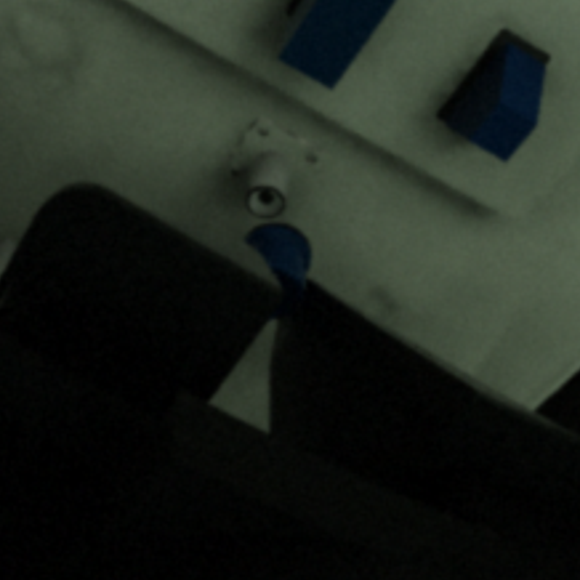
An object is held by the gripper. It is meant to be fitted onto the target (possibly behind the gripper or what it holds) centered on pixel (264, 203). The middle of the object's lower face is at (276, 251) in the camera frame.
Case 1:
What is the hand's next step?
Swing the object's tail end 6 degrees away from the viewer, pivoting on its leading end. Shift the object 4 mm to the left and 5 mm toward the viewer. Then guide it straight on.
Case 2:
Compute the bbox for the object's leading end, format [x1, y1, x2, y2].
[241, 220, 311, 280]
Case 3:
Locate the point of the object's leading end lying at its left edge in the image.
(241, 244)
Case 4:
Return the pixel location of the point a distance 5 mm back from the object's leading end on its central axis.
(274, 264)
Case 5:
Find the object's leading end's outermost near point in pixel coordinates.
(282, 221)
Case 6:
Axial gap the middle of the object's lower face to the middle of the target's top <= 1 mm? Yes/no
no
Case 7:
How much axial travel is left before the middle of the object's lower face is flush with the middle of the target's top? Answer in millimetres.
9 mm
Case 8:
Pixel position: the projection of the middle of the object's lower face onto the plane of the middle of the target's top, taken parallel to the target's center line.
(280, 226)
